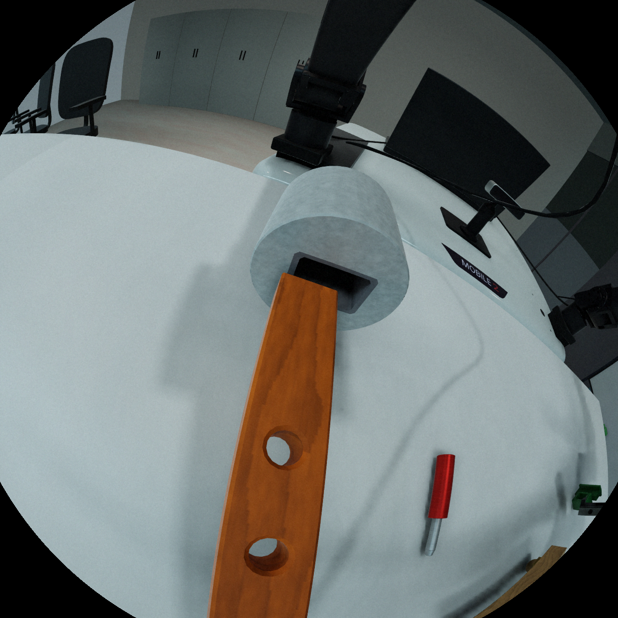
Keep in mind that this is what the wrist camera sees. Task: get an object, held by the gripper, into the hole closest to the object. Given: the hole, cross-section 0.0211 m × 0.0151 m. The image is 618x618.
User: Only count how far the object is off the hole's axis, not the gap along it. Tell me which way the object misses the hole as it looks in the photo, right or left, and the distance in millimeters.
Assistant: Left, 6.0 millimeters
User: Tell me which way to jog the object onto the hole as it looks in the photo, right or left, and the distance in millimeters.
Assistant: Right, 6.0 millimeters
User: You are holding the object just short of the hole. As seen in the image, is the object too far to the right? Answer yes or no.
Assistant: No
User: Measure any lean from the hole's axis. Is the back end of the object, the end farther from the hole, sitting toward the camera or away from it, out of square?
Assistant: Toward the camera
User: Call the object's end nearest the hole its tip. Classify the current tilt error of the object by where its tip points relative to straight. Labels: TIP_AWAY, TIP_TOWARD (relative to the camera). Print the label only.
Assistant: TIP_AWAY
